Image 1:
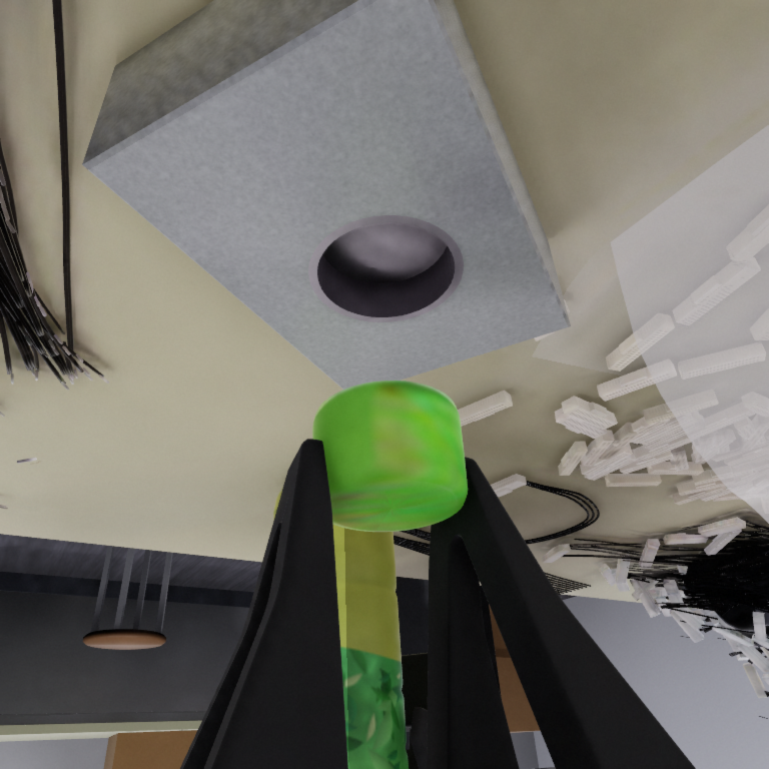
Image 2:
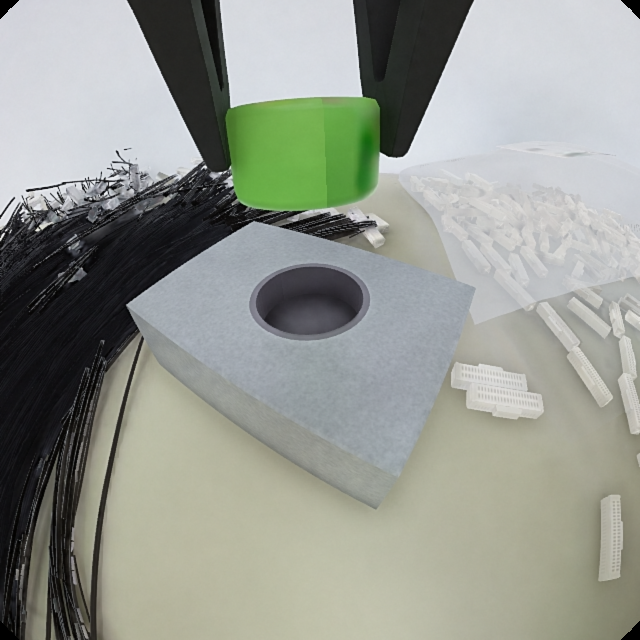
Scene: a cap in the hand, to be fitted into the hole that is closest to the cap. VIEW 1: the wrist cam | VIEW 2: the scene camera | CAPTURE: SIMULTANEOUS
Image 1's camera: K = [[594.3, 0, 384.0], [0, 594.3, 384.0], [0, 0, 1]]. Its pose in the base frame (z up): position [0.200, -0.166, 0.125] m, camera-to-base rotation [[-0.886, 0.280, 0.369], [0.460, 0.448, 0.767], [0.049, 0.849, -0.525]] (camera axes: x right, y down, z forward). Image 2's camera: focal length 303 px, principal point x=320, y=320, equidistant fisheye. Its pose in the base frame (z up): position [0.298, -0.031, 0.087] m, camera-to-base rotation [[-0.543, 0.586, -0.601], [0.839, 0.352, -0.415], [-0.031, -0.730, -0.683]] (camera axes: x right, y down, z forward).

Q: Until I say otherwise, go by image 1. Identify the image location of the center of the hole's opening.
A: x=386, y=274
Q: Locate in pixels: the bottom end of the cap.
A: x=386, y=420
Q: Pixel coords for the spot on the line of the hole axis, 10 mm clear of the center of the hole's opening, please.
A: x=388, y=308
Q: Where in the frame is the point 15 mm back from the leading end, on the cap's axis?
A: x=390, y=487
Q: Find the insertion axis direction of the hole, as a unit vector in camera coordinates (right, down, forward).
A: [-0.05, -0.85, 0.53]
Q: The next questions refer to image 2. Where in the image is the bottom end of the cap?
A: x=306, y=186
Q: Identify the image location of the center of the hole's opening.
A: x=309, y=296
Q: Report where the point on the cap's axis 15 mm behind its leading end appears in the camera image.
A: x=302, y=117
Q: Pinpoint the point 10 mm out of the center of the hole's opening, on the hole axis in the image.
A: x=307, y=267
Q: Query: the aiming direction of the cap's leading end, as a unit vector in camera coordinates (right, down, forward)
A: [0.04, 0.75, 0.66]
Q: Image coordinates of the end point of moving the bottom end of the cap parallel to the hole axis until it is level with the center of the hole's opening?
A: x=313, y=309
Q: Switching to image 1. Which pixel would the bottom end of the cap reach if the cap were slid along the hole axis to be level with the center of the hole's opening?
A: x=378, y=292
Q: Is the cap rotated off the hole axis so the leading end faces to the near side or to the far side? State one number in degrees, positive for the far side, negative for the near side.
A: 2
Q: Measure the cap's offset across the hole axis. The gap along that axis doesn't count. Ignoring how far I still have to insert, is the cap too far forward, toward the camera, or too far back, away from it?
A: It's too far back.
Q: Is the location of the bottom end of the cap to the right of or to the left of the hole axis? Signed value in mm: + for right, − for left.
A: -2.0
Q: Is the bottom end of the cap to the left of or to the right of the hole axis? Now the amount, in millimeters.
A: left, 2.0 mm
